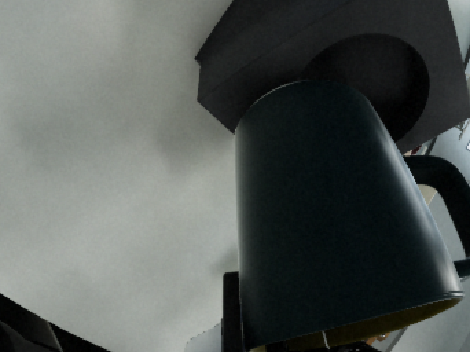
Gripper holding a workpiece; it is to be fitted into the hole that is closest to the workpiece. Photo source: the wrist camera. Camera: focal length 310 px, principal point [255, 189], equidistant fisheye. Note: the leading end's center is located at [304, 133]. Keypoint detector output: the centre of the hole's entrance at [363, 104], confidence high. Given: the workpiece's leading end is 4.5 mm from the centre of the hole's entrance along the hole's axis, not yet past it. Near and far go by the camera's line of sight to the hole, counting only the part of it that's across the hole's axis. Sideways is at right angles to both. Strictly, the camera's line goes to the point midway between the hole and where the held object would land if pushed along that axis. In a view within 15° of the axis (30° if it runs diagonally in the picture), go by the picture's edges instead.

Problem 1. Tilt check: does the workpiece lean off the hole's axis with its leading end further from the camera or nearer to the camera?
Nearer
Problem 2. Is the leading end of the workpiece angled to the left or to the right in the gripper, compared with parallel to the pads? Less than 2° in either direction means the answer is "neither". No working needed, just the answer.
neither
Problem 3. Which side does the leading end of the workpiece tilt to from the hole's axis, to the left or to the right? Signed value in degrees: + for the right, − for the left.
+2
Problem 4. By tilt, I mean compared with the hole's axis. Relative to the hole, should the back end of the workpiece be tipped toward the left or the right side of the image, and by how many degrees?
Toward the right side, 2 degrees
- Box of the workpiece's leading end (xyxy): [236, 77, 368, 175]
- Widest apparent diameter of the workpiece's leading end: 135 px
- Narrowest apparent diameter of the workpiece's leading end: 93 px
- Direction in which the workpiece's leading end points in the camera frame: [-0.11, -0.82, 0.57]
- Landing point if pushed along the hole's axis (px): [303, 128]
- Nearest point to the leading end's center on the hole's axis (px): [366, 109]
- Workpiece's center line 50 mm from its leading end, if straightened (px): [329, 210]
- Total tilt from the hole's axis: 6°
